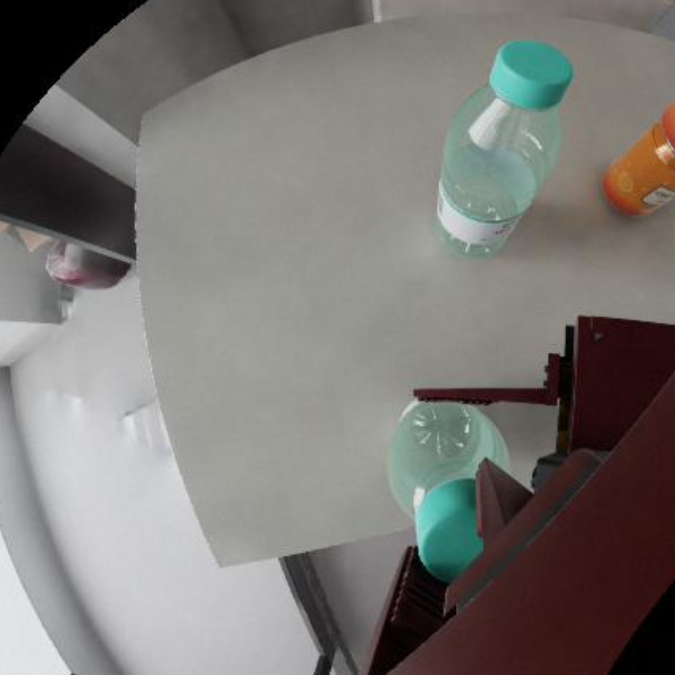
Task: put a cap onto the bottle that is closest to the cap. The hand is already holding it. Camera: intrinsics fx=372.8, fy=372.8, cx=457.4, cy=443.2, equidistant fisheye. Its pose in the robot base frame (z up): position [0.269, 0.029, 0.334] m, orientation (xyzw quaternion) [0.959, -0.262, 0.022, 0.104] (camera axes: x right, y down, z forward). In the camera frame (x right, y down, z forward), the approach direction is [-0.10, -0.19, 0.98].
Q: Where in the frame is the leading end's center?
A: [463, 519]
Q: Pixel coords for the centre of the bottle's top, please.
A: [458, 503]
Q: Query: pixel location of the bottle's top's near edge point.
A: [446, 461]
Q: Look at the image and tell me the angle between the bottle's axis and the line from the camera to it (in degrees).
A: 21°
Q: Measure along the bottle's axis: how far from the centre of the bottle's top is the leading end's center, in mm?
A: 11.6 mm
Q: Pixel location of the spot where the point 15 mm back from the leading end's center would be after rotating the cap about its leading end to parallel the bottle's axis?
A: [468, 538]
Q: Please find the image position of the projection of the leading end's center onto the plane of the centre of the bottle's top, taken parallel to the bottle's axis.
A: [460, 508]
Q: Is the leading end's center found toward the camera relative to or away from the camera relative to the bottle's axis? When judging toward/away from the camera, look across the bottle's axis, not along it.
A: Away
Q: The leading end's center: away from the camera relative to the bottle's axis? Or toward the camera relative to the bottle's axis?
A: Away
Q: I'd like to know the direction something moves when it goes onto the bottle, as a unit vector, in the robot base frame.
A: [0.00, 0.00, -1.00]
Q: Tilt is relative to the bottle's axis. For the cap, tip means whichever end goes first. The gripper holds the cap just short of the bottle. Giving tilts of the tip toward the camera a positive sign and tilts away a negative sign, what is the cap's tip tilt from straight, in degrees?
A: +11°
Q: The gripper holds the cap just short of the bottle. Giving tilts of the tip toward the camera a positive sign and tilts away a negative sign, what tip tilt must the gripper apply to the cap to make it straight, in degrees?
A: -11°
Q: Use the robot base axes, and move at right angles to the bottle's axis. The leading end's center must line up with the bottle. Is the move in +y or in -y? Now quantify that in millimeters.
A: +y, 2.0 mm
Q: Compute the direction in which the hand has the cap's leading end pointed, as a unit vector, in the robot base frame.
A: [0.07, 0.18, -0.98]
